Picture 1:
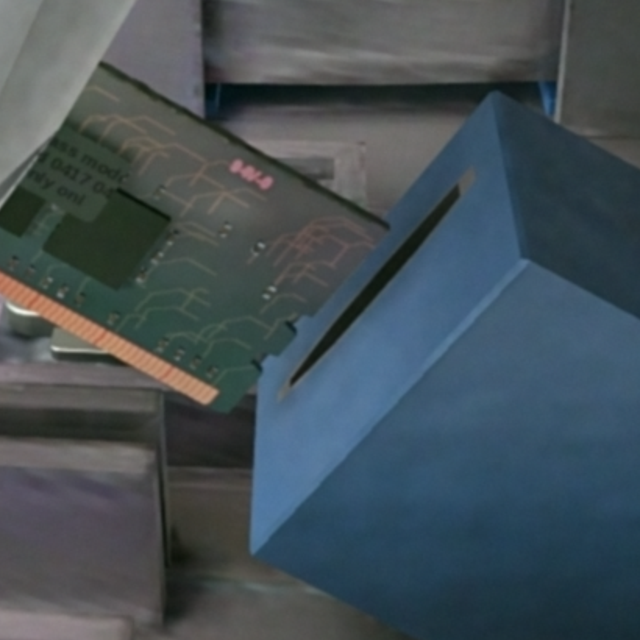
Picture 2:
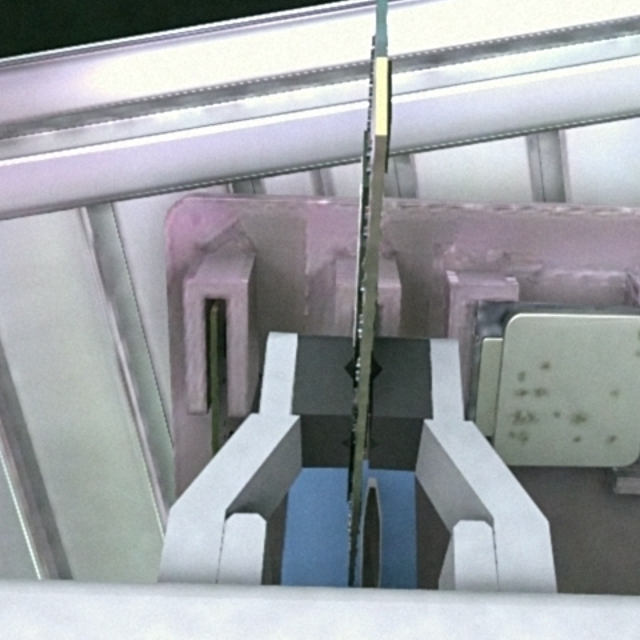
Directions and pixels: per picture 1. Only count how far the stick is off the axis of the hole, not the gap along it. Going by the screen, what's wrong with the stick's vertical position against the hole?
It's low

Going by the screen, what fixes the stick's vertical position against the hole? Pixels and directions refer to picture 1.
Bring it higher

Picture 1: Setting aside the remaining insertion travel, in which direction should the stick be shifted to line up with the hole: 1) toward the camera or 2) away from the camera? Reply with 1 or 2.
2

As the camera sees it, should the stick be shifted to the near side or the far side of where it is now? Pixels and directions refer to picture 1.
the far side

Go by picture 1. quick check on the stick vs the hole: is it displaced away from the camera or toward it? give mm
toward the camera, 1.3 mm
